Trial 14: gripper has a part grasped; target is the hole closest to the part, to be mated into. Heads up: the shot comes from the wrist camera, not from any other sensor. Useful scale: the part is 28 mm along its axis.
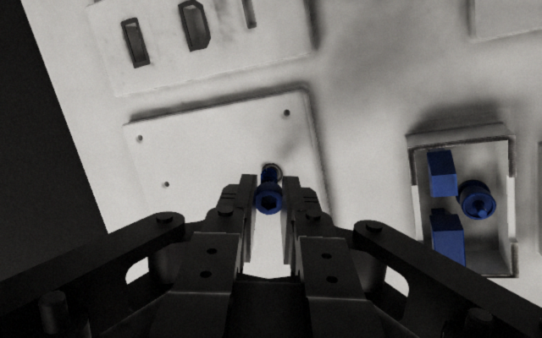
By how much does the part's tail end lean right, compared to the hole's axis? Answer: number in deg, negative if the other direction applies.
+17.9

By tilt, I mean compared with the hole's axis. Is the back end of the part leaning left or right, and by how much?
Right, 17.9°

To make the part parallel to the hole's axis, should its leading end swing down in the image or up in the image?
Down

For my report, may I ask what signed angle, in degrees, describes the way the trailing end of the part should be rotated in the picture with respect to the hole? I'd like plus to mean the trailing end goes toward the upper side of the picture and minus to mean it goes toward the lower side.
+4.4°

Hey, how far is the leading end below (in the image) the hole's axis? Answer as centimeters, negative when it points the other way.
-0.29

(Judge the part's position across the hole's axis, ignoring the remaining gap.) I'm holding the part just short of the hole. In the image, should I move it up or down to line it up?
down
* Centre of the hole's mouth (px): (271,173)
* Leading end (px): (269,174)
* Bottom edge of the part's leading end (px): (269,182)
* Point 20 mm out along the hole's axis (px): (259,187)
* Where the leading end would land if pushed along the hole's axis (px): (274,168)
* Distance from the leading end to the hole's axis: 0.33 cm
